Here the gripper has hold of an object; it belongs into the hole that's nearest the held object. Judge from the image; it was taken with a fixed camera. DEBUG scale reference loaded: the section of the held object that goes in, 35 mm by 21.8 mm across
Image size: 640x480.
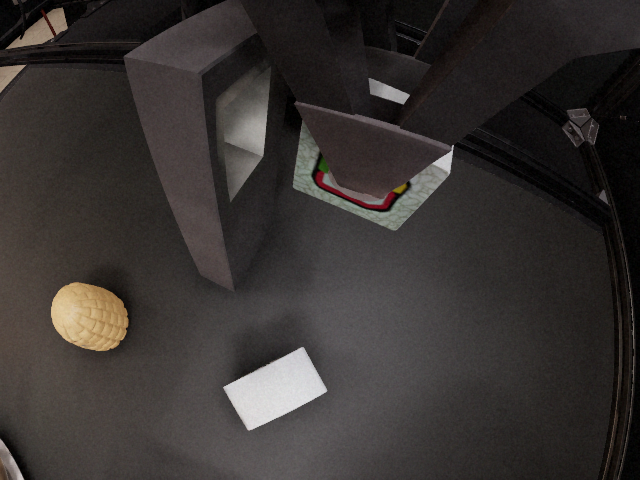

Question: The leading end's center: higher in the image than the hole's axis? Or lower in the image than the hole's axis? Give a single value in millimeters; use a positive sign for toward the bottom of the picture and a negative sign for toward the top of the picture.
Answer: -8.7

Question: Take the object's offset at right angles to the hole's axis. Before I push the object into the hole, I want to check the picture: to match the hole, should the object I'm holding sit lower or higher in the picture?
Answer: lower

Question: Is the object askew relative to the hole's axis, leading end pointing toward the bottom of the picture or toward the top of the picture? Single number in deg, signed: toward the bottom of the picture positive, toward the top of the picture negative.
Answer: 1

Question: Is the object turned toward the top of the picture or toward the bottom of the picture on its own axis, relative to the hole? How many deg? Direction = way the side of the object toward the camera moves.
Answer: 7° down

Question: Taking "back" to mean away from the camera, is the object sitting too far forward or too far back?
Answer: too far back
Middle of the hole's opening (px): [247, 138]
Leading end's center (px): [310, 129]
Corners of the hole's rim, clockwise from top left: [221, 110], [272, 64], [263, 155], [229, 204]
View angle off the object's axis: 81°
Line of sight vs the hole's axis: 69°
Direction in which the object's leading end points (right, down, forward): [-0.92, -0.39, -0.01]
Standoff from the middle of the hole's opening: 14.6 mm
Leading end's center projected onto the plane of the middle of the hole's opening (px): [265, 112]
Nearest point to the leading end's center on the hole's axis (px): [294, 156]
